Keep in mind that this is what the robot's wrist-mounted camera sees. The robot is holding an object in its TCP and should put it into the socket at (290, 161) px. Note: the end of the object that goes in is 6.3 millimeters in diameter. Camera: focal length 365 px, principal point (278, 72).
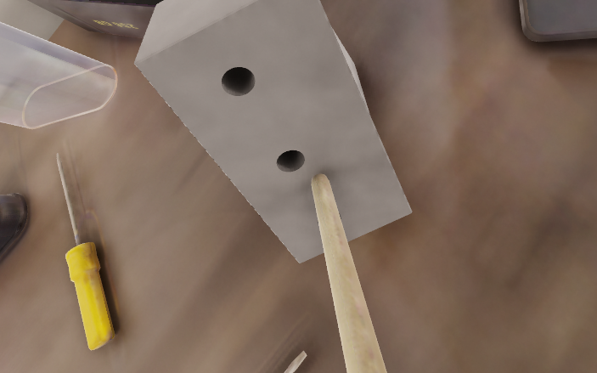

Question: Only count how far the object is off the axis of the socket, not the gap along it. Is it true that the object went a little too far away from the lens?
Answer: Yes
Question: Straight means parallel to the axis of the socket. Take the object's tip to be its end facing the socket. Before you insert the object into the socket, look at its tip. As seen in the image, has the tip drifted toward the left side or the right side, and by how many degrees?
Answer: The right side, 4.2 degrees
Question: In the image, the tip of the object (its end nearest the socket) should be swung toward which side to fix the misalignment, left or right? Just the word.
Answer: left
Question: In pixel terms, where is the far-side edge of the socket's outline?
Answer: (294, 171)
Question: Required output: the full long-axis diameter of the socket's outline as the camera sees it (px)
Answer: 29 px
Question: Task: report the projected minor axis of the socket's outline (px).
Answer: 21 px
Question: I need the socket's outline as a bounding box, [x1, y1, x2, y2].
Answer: [276, 150, 304, 171]
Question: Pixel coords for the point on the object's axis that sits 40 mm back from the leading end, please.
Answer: (353, 319)
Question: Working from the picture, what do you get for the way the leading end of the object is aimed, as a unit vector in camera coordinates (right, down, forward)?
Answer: [-0.09, -0.50, 0.86]
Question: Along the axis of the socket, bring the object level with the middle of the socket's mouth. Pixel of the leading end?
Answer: (318, 176)
